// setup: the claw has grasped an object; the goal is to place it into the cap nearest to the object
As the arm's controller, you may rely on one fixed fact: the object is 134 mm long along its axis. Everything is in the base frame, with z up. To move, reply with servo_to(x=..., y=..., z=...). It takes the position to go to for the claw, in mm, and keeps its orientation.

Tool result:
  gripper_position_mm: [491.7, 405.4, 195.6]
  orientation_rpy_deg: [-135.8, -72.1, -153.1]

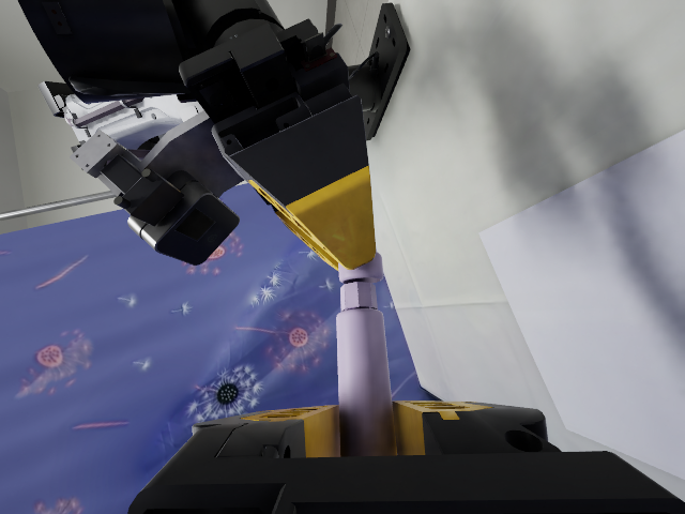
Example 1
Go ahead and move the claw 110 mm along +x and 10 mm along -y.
servo_to(x=601.7, y=395.4, z=195.6)
